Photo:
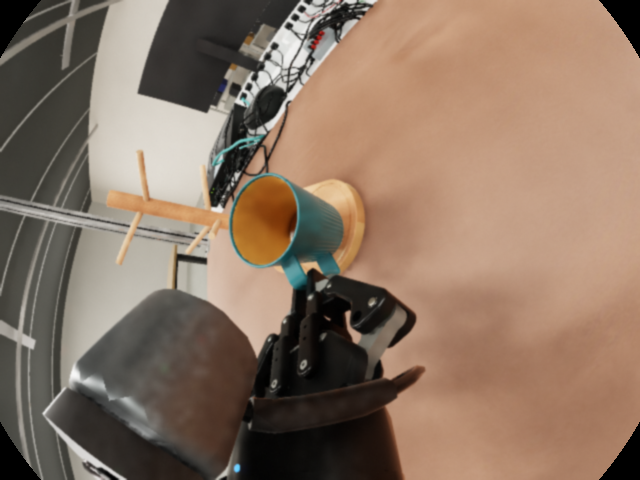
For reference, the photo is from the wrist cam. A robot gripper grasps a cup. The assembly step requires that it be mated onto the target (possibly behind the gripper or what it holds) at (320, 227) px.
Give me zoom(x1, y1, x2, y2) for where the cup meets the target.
zoom(150, 110, 400, 360)
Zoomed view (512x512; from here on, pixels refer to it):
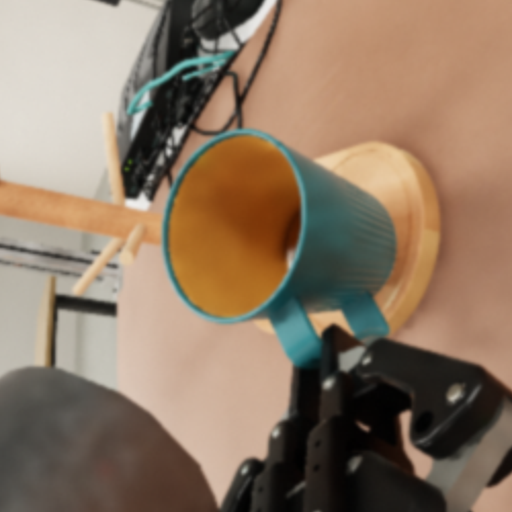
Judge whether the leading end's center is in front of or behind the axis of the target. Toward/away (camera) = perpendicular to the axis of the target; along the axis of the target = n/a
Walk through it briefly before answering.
Leading end at (342, 248), target at (349, 241)
Gap along the axis ≈ 26.0 mm
Pushed straight on, it lands at (377, 256)
Its miss has a component of 30.4 px toward the viewer
Scale that way ≈ 0.99 px/mm
Offset = 30.4 / 0.99 = 30.7 mm
Answer: In front
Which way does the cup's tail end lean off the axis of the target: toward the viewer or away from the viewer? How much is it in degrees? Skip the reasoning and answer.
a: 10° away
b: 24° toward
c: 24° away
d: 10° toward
b
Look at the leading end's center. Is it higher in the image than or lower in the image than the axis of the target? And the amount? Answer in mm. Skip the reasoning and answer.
Lower, 5.4 mm
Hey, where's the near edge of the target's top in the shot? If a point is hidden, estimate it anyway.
(413, 255)
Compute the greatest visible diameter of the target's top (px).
188 px
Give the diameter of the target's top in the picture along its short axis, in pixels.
113 px
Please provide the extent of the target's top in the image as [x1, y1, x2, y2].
[298, 150, 417, 335]
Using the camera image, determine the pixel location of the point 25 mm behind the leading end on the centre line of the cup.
(318, 243)
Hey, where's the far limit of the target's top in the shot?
(302, 230)
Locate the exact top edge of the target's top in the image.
(371, 149)
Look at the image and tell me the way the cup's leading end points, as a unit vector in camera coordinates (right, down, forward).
[0.49, 0.07, 0.87]
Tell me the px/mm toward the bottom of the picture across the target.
1.6
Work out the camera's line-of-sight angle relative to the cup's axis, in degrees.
31°
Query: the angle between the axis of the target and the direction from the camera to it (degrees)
54°
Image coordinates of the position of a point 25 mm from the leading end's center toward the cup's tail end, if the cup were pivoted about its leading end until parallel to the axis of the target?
(305, 240)
